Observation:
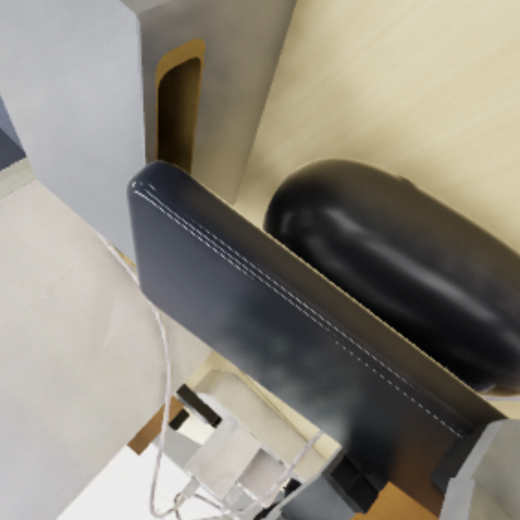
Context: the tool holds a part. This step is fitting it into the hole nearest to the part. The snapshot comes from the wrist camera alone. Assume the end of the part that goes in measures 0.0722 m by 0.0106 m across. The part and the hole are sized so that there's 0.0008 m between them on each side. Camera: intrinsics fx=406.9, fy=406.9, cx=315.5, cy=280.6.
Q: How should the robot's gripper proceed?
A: Tilt the part's rear end 4° down in the image, pivoting on its leading end. Shift the part 19.3 mm up in the image and 6.3 mm towards the camera. Then push it straight in.
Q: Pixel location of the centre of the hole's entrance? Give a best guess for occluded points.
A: (174, 173)
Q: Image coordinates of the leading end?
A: (141, 235)
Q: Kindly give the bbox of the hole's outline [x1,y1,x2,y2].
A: [157, 52, 202, 246]
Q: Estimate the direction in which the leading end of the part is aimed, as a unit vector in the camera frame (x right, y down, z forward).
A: [-0.80, -0.60, -0.02]
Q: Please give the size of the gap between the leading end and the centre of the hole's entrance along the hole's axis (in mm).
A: 2.8 mm
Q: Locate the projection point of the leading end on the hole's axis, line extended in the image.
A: (182, 180)
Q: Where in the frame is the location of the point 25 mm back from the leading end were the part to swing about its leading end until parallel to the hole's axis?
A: (207, 292)
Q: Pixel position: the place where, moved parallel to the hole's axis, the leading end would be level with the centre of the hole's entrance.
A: (134, 229)
